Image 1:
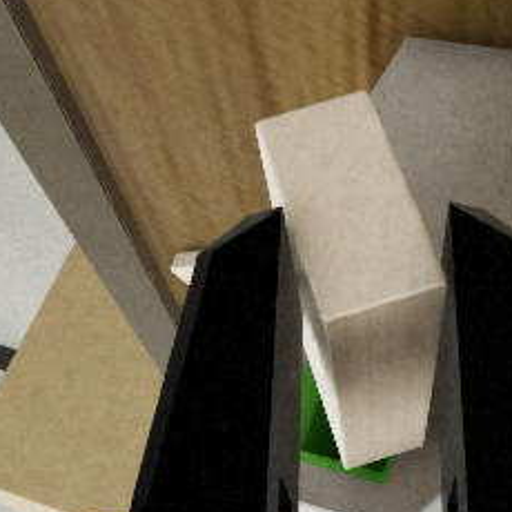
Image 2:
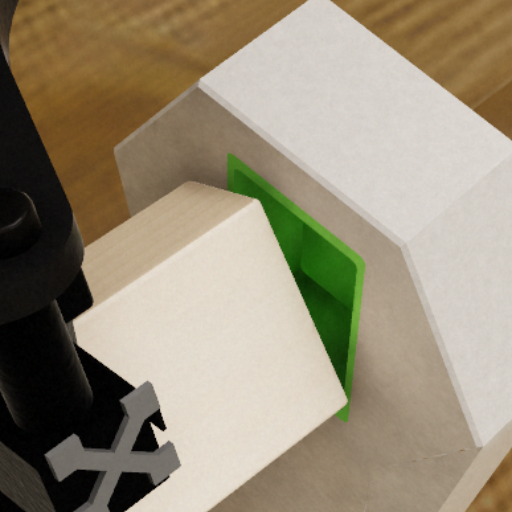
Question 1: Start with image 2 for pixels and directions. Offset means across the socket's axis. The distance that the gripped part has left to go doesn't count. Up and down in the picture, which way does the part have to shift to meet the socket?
Down
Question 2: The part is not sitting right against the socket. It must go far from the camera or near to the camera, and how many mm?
Far from the camera, by 2.2 mm.
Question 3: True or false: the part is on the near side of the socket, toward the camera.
True
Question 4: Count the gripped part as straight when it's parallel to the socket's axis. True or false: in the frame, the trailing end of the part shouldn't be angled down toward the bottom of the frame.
False
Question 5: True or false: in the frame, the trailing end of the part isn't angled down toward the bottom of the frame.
True
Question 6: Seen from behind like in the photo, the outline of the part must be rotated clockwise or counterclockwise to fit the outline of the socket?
clockwise
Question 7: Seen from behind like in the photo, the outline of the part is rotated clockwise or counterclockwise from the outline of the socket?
counterclockwise
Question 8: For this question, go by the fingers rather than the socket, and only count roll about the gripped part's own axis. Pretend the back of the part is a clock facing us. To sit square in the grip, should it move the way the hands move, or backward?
It should move the way the hands move, 18°.
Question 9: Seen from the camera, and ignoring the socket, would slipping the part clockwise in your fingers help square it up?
Yes
